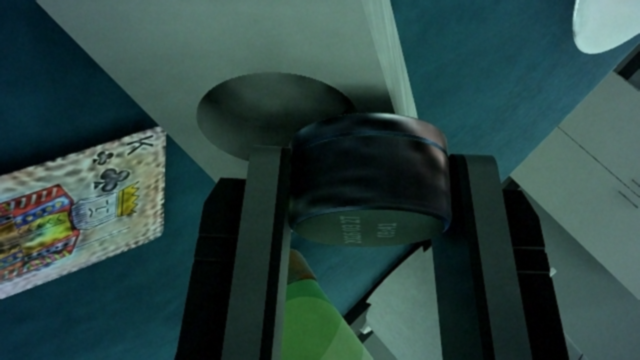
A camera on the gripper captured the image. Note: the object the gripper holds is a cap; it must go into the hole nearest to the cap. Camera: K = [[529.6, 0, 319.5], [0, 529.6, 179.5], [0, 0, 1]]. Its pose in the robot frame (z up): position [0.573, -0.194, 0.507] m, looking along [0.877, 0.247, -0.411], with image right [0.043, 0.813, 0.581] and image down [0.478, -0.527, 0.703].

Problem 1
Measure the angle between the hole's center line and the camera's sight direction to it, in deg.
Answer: 56

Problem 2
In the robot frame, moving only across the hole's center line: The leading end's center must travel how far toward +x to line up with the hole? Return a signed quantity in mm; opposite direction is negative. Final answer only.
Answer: -2.0

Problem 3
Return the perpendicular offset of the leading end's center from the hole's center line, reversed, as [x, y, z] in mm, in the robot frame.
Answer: [-2.0, -13.1, -9.5]

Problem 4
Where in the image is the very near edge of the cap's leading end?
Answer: (374, 112)

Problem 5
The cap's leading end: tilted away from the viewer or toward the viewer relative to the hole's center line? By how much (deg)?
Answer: 9° toward

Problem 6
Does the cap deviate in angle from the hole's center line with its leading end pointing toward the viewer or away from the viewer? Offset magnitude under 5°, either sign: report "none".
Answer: Toward

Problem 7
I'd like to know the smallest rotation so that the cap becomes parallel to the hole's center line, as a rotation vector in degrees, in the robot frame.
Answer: [0, -7, -5]

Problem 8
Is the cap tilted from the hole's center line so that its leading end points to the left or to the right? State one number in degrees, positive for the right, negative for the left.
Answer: 0

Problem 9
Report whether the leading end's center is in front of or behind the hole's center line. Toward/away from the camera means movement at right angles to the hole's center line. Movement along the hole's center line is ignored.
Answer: Behind

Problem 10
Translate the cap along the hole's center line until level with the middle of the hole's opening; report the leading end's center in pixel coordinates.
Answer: (366, 130)

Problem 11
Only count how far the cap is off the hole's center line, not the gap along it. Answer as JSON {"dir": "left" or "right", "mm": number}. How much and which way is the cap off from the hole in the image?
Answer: {"dir": "right", "mm": 16.2}

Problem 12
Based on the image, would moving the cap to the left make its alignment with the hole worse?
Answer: No

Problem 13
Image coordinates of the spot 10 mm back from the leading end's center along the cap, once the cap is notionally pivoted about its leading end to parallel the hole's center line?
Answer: (368, 196)

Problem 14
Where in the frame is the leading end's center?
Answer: (367, 147)

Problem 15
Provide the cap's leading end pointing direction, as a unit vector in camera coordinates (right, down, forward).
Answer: [0.01, -0.94, 0.34]

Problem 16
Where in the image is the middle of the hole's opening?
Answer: (278, 125)

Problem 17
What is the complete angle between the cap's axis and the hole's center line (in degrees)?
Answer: 9
